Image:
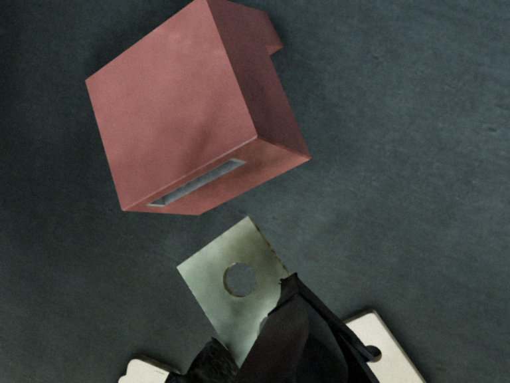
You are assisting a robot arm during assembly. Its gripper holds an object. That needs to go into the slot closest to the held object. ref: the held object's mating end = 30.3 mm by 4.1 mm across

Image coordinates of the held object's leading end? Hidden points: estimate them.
x=213, y=241

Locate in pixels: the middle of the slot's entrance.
x=195, y=184

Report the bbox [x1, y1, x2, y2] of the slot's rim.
[149, 160, 243, 205]

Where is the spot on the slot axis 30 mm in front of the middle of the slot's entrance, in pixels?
x=222, y=266

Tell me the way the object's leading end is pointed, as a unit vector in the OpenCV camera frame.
[-0.56, -0.80, 0.22]

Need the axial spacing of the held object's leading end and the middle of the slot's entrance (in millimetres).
20.5

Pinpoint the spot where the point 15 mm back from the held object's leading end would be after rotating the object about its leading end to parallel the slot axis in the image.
x=227, y=283

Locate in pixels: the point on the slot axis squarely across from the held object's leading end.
x=213, y=239

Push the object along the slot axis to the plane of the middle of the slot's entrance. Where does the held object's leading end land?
x=195, y=186

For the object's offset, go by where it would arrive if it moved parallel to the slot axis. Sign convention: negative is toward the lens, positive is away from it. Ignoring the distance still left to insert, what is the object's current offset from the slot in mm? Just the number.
2.3

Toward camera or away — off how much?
2.3 mm away from the camera.

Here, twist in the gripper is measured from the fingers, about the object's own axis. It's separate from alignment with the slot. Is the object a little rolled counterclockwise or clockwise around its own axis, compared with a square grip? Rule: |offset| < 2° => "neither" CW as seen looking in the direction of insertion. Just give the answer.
clockwise

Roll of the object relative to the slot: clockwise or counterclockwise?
clockwise

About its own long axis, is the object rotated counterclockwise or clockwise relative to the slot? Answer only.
clockwise

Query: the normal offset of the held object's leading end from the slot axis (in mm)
2.3
